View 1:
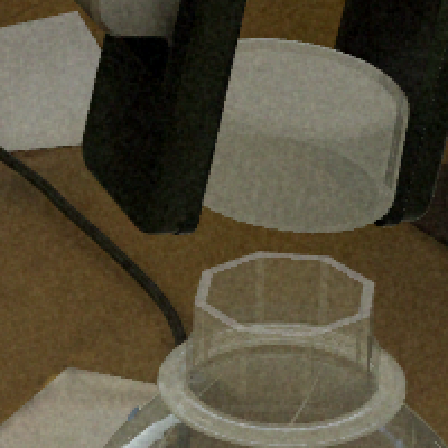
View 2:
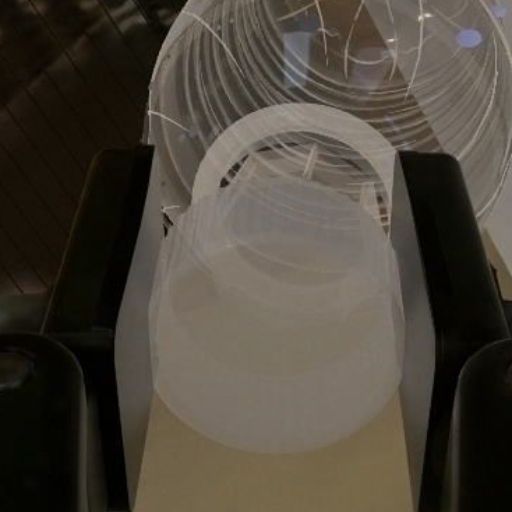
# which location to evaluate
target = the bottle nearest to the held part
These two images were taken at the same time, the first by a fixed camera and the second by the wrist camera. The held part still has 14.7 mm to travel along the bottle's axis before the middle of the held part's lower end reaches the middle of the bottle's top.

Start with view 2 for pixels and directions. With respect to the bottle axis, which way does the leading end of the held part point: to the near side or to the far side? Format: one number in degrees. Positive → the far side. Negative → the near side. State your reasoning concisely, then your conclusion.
Leading end at (276, 287)
10 mm back along its center line: (274, 335)
If it were straight, that would be at (263, 330)
The difference has a component of 1.9 px to the far side
At about 7.82 px/mm, that's 1.9 / 7.82 = 0.2 mm
Its tail end leans asin(0.2 / 10) = 1° that way, so its leading end points to the near side
Final answer: -1
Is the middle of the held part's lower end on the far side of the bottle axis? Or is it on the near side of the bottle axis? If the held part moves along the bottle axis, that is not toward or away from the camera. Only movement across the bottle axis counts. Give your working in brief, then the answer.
View 2: leading end at (276, 287), bottle at (290, 253)
View 1: leading end at (280, 180), bottle at (284, 293)
Let g be the gap along the axis, d the offset away from view 2's camera, and s the offset to the right in view 2
s ≈ -0.4 mm
In view 2 it looks 4.3 mm out along the axis: 0.46 g + 0.89 d = 4.3
In view 1 it looks 14.3 mm out along the axis: 0.89 g - 0.45 d + 0.1 s = 14.3
Solving: g = 14.7 mm, d = -2.8 mm
Final answer: Near side
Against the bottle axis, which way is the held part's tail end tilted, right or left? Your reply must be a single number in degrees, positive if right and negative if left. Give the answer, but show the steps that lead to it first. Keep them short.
Leading end at (276, 287)
10 mm back along its center line: (274, 335)
If it were straight, that would be at (263, 330)
The difference has a component of 12.3 px right
At about 9.17 px/mm, that's 12.3 / 9.17 = 1.3 mm
Its tail end leans asin(1.3 / 10) = 7° that way, so its leading end points left
Final answer: 7
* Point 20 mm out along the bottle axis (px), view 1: (288, 151)
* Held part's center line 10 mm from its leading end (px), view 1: (293, 109)
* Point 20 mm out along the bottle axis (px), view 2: (267, 330)
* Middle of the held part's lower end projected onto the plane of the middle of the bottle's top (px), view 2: (293, 234)
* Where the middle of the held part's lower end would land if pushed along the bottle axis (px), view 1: (277, 283)
